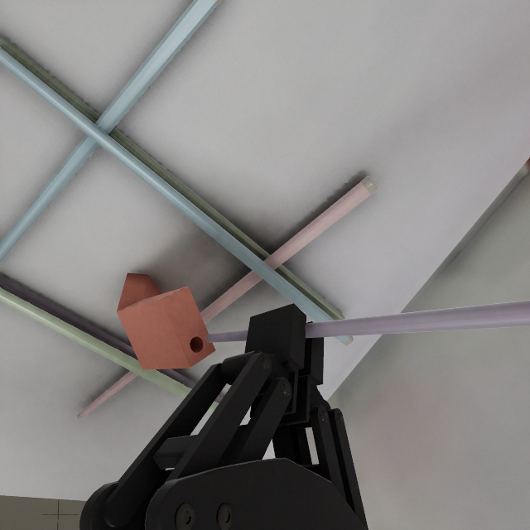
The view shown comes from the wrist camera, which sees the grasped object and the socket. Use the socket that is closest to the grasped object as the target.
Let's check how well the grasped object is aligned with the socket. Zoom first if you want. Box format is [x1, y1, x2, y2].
[160, 300, 260, 400]
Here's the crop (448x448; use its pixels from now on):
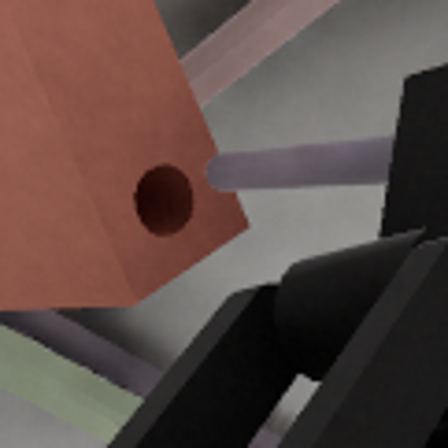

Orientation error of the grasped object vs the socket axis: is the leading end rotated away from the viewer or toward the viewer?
Toward

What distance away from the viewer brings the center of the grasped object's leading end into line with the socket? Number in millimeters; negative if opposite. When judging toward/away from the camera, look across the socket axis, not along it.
-0.1
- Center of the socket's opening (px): (164, 200)
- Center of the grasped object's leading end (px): (214, 172)
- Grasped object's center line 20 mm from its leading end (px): (373, 160)
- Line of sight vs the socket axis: 33.7 degrees
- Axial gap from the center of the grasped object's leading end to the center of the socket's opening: 8.3 mm
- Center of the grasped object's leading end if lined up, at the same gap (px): (215, 194)
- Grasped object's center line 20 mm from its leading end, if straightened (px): (353, 155)
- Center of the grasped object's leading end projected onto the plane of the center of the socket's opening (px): (163, 179)
